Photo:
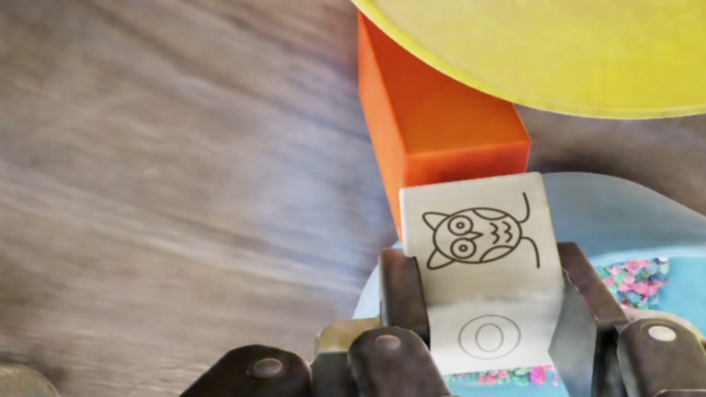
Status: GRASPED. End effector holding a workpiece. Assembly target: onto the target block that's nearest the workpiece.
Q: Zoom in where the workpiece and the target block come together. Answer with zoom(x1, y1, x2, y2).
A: zoom(310, 57, 650, 397)
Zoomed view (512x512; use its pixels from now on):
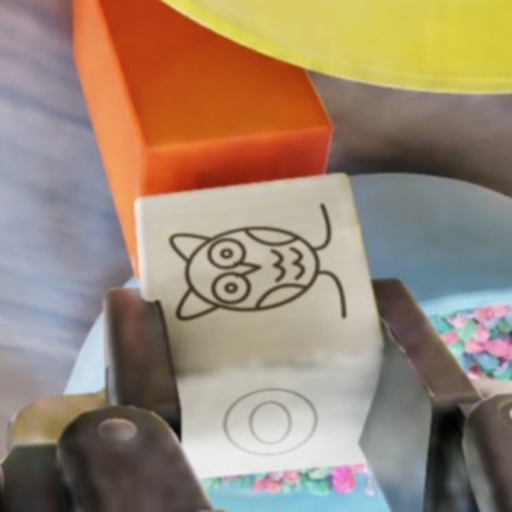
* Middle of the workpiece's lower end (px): (245, 245)
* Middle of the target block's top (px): (231, 209)
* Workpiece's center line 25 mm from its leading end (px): (265, 392)
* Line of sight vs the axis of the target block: 47°
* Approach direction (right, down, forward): [-0.16, -0.69, 0.70]
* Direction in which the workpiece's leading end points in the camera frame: [-0.02, -0.78, 0.63]
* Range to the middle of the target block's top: 18.8 cm
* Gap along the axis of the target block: 7.1 mm
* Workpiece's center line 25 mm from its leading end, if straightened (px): (295, 378)
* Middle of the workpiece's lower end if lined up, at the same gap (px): (244, 242)
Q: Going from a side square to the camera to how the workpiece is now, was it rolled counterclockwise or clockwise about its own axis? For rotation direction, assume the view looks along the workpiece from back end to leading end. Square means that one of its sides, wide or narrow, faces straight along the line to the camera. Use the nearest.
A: Clockwise
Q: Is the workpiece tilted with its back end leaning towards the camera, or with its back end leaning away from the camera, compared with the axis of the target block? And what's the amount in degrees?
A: Away, 3°
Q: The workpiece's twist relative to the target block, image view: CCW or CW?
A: CCW
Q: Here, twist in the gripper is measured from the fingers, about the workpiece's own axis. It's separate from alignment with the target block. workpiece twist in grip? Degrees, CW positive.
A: -10°
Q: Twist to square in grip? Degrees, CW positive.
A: +10°
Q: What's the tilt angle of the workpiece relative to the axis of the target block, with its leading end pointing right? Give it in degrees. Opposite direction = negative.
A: +10
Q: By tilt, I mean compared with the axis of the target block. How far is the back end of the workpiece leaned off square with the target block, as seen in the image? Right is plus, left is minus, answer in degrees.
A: -10°
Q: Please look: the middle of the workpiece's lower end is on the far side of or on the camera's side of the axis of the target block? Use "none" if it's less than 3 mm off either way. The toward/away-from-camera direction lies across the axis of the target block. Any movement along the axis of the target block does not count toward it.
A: none
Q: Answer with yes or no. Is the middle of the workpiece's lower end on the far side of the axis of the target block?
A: Yes
